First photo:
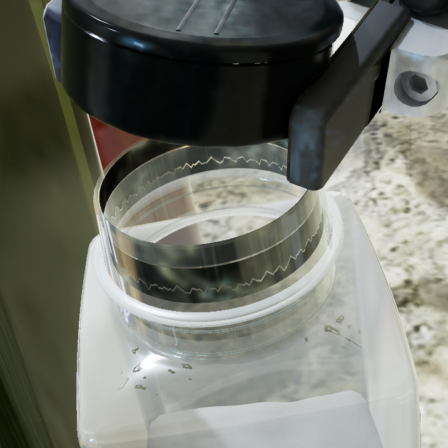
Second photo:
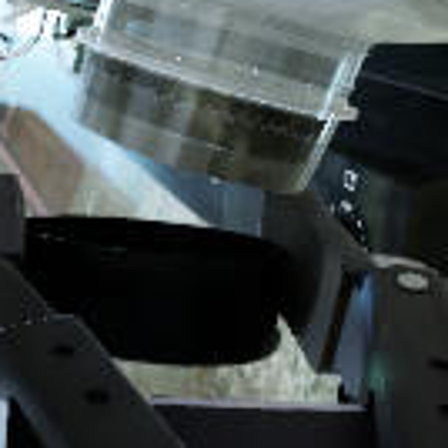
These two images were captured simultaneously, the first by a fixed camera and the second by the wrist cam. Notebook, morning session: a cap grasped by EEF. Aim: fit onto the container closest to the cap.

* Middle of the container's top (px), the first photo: (204, 175)
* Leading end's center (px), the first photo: (194, 84)
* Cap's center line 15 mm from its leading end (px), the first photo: (202, 14)
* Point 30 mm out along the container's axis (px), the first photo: (181, 45)
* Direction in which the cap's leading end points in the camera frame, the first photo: [-0.09, 0.83, 0.55]
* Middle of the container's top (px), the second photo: (183, 149)
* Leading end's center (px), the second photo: (146, 233)
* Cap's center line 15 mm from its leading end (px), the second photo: (139, 305)
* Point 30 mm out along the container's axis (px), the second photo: (139, 281)
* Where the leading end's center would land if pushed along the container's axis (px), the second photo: (173, 152)
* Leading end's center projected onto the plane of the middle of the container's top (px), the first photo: (207, 155)
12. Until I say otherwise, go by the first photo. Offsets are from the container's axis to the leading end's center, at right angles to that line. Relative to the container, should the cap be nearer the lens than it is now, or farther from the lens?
Nearer
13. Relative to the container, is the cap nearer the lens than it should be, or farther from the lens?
Farther
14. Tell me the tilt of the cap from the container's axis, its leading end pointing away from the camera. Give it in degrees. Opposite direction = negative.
-2
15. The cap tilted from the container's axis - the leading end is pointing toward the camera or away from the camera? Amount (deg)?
Toward, 2°
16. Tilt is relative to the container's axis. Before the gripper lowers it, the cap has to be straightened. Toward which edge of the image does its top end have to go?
Left
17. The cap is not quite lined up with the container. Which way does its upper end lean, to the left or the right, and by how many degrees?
To the right, 15°
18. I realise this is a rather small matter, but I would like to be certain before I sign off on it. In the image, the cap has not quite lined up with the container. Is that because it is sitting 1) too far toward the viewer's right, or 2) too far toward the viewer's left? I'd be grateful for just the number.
1
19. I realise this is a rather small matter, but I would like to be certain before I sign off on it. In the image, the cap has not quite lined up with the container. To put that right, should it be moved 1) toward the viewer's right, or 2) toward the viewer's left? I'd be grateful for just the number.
2
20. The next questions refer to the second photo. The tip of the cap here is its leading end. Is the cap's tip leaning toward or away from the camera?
It's leaning away from the camera.
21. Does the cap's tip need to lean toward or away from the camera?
It needs to lean toward the camera.
